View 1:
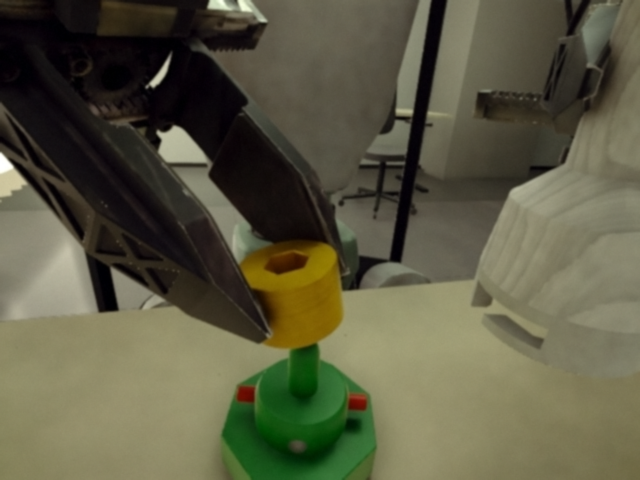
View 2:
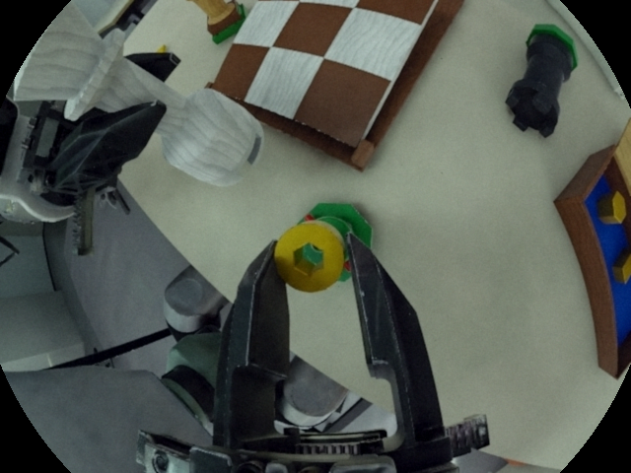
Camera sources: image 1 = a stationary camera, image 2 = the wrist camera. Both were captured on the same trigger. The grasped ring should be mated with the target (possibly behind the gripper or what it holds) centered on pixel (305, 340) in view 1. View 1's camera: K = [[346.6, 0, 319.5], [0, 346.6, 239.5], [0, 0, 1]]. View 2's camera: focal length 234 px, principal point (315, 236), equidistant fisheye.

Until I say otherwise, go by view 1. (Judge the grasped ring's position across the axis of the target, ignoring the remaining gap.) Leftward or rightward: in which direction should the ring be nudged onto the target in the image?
Rightward

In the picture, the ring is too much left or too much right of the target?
Too much left

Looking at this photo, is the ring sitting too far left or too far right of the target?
It's sitting too far left.

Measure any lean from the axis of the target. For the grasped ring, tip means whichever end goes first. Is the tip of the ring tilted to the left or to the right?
The tip is tilted to the right.

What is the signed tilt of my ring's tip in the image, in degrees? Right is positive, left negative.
11°

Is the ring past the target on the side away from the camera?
Yes
